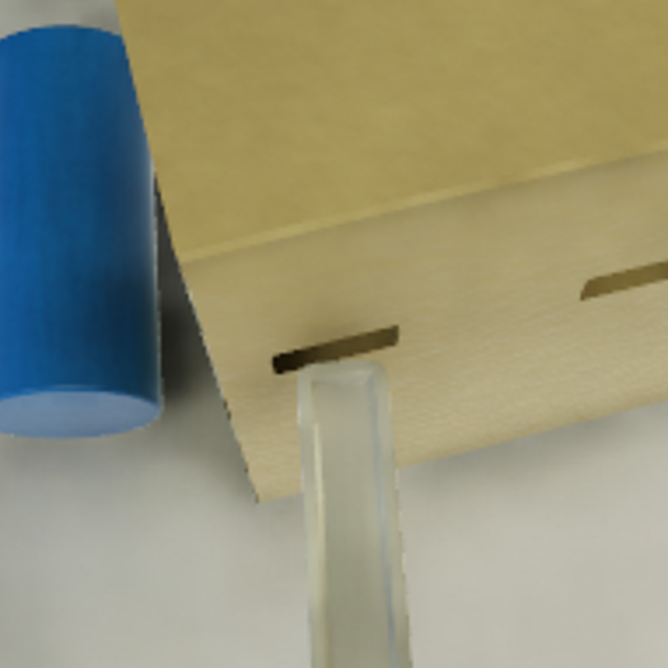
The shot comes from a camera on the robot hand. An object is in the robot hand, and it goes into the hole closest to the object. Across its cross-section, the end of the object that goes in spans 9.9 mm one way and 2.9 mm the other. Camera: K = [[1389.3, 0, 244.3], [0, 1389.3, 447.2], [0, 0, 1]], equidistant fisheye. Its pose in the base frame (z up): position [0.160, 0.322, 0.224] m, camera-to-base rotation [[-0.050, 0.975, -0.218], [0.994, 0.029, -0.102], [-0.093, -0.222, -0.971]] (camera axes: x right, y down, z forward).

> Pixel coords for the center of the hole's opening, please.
(335, 350)
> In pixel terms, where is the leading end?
(341, 365)
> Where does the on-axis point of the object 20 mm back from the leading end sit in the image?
(353, 553)
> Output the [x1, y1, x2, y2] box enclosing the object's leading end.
[295, 358, 386, 372]
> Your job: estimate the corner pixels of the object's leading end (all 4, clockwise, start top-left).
(295, 364), (386, 358), (386, 365), (297, 372)
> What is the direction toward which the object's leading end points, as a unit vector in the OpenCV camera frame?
[-0.05, -0.97, 0.23]
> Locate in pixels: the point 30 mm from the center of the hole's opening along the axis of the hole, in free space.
(406, 617)
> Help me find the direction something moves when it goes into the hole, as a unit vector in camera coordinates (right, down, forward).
[-0.23, -0.94, 0.24]
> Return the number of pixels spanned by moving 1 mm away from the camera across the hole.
2.6
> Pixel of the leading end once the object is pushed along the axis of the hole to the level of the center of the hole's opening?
(334, 337)
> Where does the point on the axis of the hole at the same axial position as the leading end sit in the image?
(342, 377)
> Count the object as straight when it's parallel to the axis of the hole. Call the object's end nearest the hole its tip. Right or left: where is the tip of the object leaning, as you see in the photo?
right
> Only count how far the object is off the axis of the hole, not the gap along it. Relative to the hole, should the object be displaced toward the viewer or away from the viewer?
Away from the viewer
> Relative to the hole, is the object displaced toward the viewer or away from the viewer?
Toward the viewer
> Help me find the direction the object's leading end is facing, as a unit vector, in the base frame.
[-1.00, -0.10, 0.00]
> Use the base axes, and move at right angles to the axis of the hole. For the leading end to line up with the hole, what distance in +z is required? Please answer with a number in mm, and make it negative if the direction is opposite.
-4.8
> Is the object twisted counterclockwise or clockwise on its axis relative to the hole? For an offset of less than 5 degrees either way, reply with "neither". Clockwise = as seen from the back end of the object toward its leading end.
neither
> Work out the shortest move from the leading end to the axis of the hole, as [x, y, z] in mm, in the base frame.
[0.0, 0.0, -4.8]
